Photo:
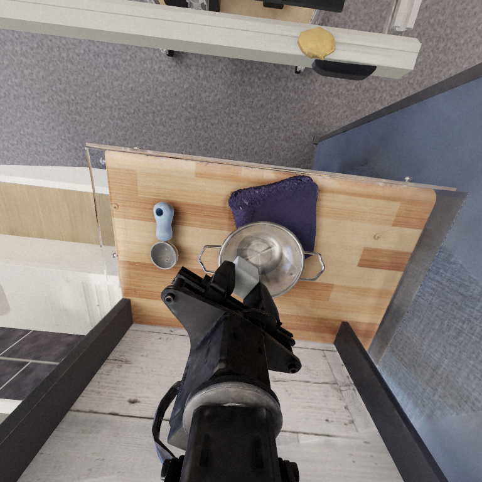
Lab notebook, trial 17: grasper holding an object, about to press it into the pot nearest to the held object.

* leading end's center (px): (241, 270)
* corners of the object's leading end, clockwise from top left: (238, 254), (258, 268), (243, 285), (224, 272)
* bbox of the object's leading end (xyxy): [224, 254, 258, 285]
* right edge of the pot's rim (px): (302, 261)
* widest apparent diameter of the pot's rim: 80 px
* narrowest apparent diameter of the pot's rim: 72 px
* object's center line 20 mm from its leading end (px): (240, 281)
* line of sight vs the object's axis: 28 degrees
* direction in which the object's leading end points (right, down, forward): [0.02, -0.33, 0.94]
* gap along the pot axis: 24.4 mm
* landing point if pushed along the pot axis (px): (241, 259)
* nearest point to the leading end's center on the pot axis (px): (263, 275)
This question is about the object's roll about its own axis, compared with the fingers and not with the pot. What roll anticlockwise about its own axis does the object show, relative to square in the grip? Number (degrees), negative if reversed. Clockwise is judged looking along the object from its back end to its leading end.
-1
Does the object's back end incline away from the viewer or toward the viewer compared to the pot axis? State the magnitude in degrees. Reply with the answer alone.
toward, 1 degree
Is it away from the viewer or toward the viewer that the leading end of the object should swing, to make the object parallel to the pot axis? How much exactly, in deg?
toward, 1 degree
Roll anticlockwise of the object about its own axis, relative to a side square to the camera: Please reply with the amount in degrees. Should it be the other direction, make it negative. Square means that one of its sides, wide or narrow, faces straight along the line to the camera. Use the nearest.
-34
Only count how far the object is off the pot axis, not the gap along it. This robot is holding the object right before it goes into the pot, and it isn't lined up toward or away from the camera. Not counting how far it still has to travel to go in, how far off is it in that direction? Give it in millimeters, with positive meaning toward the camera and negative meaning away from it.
+7.0 mm
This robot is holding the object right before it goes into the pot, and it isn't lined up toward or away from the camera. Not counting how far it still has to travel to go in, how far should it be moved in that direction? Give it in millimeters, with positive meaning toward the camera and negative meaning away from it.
-7.0 mm
